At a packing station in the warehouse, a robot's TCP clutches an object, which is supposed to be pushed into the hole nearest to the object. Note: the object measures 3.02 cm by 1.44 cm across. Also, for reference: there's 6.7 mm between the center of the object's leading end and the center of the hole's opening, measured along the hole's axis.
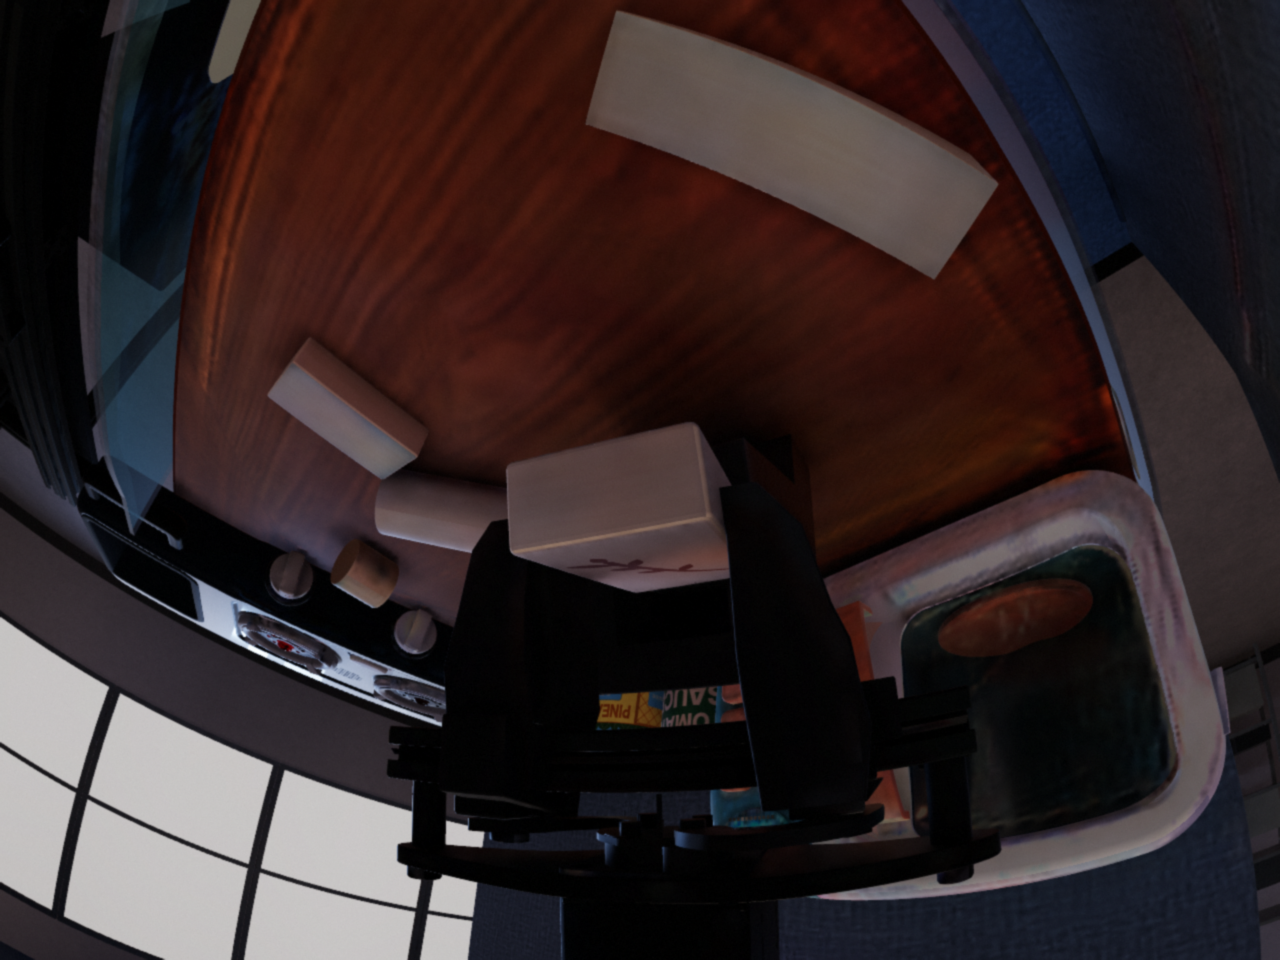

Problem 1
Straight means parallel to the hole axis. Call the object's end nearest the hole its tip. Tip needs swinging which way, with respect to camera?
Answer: Toward the camera.

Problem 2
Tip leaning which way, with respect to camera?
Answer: Away from the camera.

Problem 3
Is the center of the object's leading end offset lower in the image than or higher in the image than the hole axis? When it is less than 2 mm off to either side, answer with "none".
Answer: higher

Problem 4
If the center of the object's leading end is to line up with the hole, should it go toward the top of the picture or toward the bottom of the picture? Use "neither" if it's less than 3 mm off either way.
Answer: down

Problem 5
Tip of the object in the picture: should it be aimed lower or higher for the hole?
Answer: higher

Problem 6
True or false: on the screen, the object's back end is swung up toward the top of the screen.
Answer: True

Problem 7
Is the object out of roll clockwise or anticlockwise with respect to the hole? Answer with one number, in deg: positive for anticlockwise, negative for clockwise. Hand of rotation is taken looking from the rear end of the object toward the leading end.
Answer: 1

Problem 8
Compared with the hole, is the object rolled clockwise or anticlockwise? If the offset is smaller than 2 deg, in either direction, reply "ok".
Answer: ok

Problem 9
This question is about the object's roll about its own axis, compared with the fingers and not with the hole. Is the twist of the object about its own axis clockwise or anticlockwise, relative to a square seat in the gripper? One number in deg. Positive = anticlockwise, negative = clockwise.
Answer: 1

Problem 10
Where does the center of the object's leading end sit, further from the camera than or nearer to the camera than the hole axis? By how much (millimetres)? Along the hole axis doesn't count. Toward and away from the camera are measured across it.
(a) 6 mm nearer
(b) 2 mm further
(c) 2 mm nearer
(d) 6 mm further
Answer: a

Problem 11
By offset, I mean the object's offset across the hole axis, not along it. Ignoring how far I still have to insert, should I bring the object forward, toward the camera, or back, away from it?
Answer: I should bring it back.

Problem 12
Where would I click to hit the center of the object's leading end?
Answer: (690, 554)

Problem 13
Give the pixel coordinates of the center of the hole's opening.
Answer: (668, 607)

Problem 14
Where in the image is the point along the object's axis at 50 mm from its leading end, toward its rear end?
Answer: (621, 505)

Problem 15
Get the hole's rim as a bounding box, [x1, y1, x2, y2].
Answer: [612, 564, 731, 646]

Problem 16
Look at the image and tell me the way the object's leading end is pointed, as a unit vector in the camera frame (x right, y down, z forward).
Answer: [0.30, 0.27, 0.91]

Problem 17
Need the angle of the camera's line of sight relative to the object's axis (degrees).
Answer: 15 deg

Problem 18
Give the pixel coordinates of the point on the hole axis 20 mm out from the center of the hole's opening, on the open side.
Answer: (626, 601)

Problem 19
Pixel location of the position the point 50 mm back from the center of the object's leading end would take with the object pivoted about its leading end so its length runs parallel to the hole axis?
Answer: (557, 509)

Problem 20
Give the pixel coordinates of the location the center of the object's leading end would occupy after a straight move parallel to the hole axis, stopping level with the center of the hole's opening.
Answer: (702, 558)
